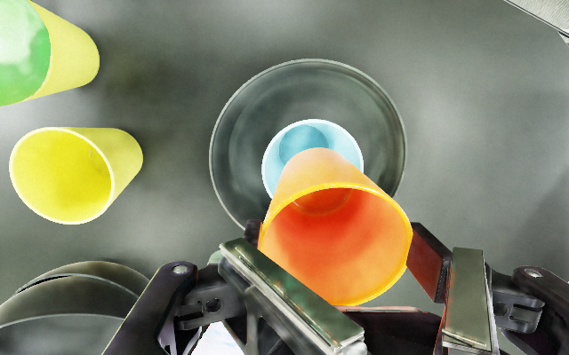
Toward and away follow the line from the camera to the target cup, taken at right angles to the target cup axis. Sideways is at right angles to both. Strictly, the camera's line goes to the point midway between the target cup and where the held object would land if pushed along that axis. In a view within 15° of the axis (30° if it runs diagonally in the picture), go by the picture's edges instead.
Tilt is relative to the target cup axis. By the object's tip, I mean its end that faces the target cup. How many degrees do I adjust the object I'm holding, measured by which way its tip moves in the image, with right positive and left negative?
-4°

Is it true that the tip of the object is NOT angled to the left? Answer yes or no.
yes

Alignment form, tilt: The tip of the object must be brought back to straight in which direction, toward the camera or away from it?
The tip must be brought back 7° away from the camera.

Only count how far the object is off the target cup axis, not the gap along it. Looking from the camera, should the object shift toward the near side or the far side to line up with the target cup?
Near side

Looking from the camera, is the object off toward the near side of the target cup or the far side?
Far side

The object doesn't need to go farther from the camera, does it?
No, it doesn't.
